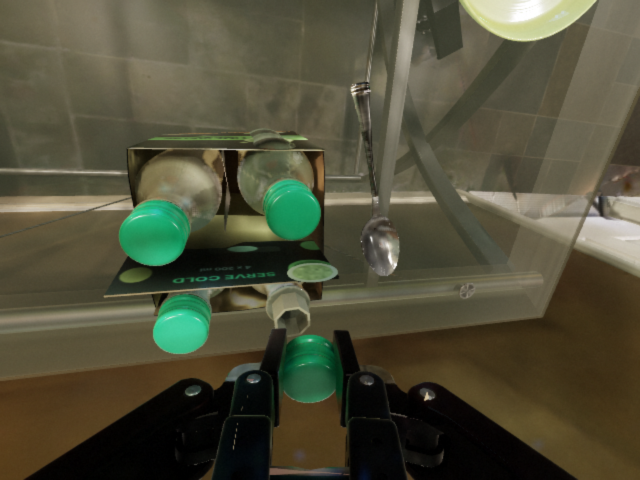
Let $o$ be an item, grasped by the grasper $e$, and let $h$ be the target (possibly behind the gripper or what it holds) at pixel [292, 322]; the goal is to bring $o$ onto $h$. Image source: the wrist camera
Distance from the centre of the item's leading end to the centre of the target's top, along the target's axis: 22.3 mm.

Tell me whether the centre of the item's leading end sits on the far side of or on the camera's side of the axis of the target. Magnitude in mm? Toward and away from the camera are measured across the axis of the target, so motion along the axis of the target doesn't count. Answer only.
Far side, 3 mm

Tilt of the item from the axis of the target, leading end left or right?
Right
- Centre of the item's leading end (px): (309, 354)
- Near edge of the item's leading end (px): (304, 334)
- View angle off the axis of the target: 39.8 degrees
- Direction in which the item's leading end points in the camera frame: [-0.03, -0.42, 0.91]
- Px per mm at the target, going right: 1.9
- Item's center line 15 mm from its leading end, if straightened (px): (316, 379)
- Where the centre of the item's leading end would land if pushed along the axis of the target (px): (300, 324)
